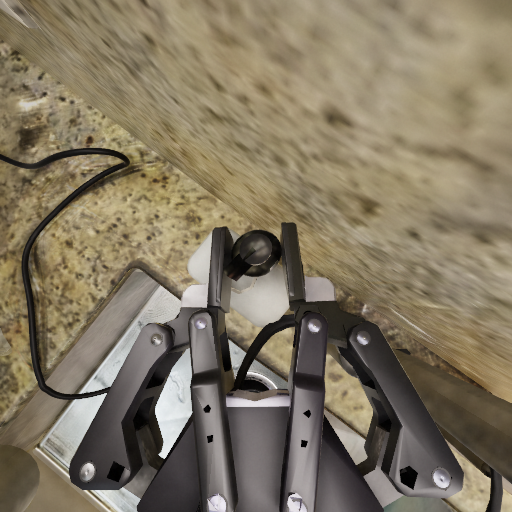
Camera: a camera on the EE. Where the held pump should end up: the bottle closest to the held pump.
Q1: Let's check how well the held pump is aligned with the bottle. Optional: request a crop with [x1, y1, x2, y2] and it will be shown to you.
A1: [190, 200, 330, 340]
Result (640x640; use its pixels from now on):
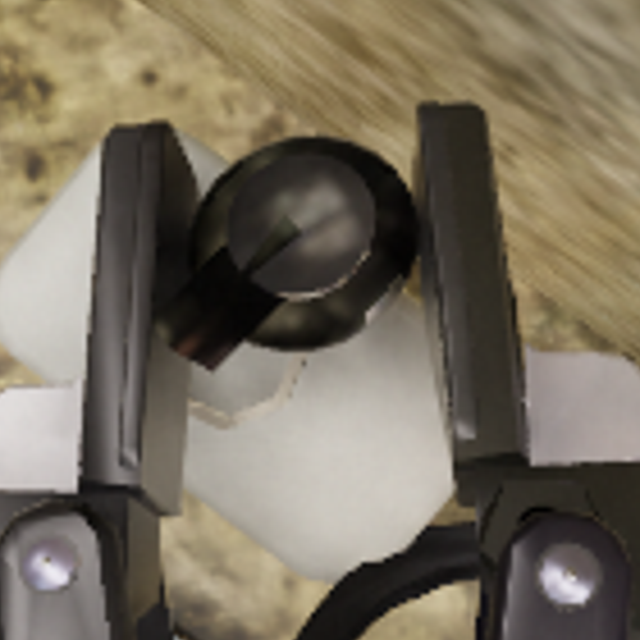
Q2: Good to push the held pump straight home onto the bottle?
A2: Not yet. Shift the held pump 9.7 mm left and 11.0 mm toward the bottom of the picture. Then slide it straight on.
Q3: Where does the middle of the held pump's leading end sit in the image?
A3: (305, 252)
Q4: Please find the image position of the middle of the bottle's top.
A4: (225, 346)
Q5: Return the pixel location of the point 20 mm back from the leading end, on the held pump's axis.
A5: (302, 234)
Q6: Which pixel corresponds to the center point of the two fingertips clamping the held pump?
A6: (300, 161)
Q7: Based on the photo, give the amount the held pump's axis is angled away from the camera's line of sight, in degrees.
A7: 5°
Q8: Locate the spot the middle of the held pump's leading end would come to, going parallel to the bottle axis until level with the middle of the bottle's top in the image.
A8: (306, 255)
